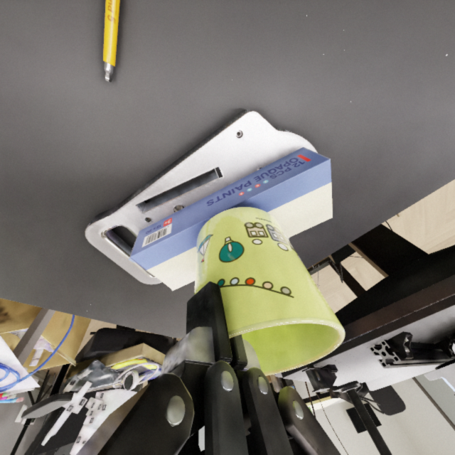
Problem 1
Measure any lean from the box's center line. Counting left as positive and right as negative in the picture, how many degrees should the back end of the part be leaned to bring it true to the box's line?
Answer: -4°
